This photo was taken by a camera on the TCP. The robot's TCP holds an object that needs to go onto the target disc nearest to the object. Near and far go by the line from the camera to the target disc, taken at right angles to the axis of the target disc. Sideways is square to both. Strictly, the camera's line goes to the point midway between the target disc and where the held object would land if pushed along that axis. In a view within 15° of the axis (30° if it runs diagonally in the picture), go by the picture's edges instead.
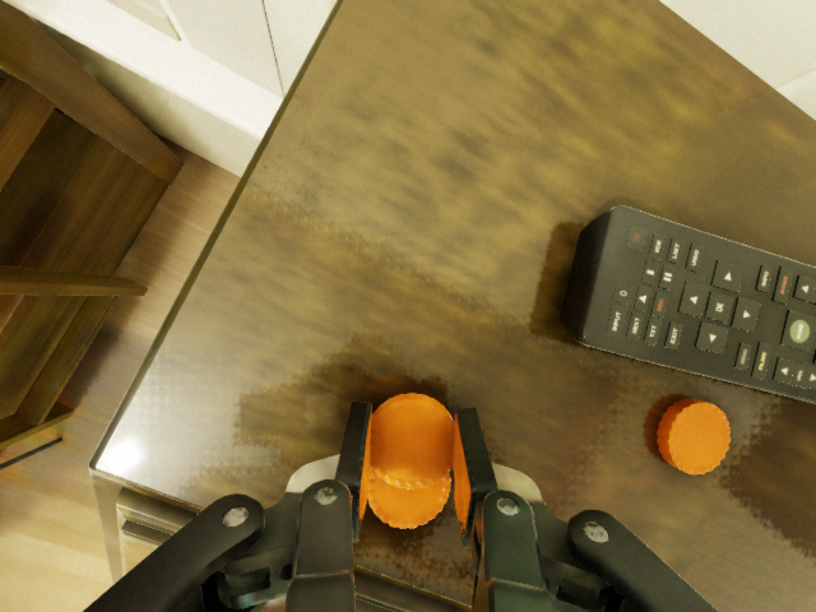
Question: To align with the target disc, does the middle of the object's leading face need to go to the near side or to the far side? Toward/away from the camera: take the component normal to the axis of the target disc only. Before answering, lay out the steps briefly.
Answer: Leading end at (411, 436), target disc at (409, 487)
Gap along the axis ≈ 6.3 mm
Pushed straight on, it lands at (408, 430)
Its miss has a component of 51.1 px to the near side
Scale that way ≈ 2.58 px/mm
Offset = 51.1 / 2.58 = 19.8 mm
Final answer: far side

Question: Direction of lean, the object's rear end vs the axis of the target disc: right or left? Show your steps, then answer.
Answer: Leading end at (411, 436)
10 mm back along its center line: (411, 449)
If it were straight, that would be at (417, 447)
The difference has a component of 5.8 px left
At about 3.06 px/mm, that's 5.8 / 3.06 = 1.9 mm
Its rear end leans asin(1.9 / 10) = 11° that way, so its leading end points right
Final answer: left

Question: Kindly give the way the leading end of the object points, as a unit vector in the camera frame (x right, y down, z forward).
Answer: [0.00, -0.09, 1.00]

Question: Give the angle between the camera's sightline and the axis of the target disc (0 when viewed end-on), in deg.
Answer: 28°

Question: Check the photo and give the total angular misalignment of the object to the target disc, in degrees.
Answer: 11°
